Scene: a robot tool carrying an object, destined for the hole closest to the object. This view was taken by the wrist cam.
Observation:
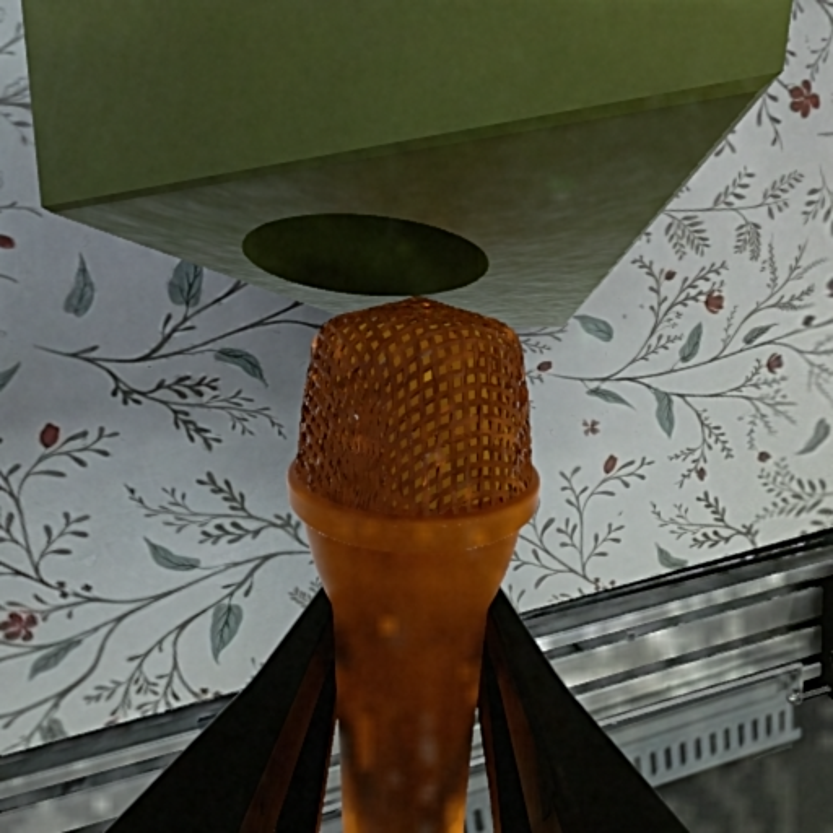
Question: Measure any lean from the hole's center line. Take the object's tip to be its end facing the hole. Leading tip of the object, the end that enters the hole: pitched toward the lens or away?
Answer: Toward the lens
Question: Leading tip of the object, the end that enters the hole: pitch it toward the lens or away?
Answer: Away
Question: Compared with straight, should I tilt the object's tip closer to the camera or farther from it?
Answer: Farther from the camera.
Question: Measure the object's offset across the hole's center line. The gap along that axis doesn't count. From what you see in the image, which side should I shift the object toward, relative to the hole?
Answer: The left
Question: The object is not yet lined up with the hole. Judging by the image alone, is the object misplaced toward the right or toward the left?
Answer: Toward the right
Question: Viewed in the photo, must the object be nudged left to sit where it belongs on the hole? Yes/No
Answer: Yes
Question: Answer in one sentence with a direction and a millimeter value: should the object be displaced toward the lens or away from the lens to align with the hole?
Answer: It should be displaced 12 mm away from the lens.
